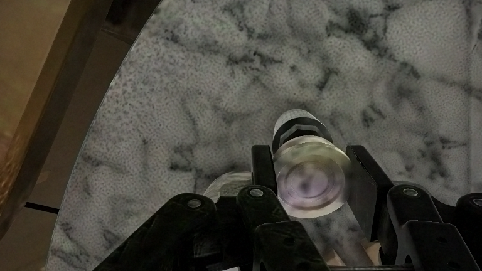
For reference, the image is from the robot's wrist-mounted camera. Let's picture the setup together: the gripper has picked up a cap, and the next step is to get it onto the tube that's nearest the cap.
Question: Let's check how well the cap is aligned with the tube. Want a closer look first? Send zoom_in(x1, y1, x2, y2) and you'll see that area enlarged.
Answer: zoom_in(250, 80, 390, 220)
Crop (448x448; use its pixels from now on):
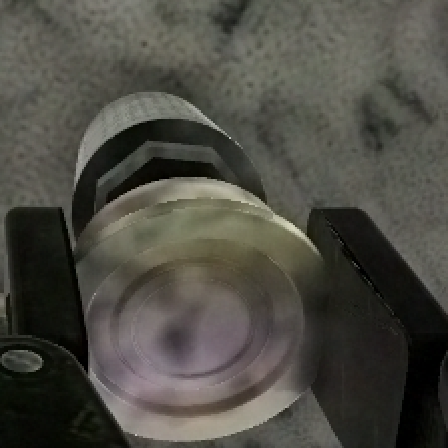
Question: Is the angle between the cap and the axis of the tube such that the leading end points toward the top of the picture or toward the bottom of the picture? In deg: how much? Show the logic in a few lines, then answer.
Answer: Leading end at (179, 271)
10 mm back along its center line: (190, 317)
If it were straight, that would be at (185, 286)
The difference has a component of 32.4 px toward the bottom of the picture
At about 8.06 px/mm, that's 32.4 / 8.06 = 4.0 mm
Its tail end leans asin(4.0 / 10) = 24° that way, so its leading end points toward the top of the picture
Answer: Up, 24°
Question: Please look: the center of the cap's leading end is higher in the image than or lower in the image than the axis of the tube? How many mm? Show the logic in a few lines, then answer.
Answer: Leading end at (179, 271), tube at (174, 228)
Gap along the axis ≈ 12.0 mm
Pushed straight on, it lands at (174, 255)
Its miss has a component of 26.3 px toward the bottom of the picture
Scale that way ≈ 7.17 px/mm
Offset = 26.3 / 7.17 = 3.7 mm
Answer: Lower, 3.7 mm
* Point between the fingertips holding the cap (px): (176, 273)
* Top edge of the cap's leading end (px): (188, 174)
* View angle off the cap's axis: 35°
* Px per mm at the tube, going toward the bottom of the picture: 7.2
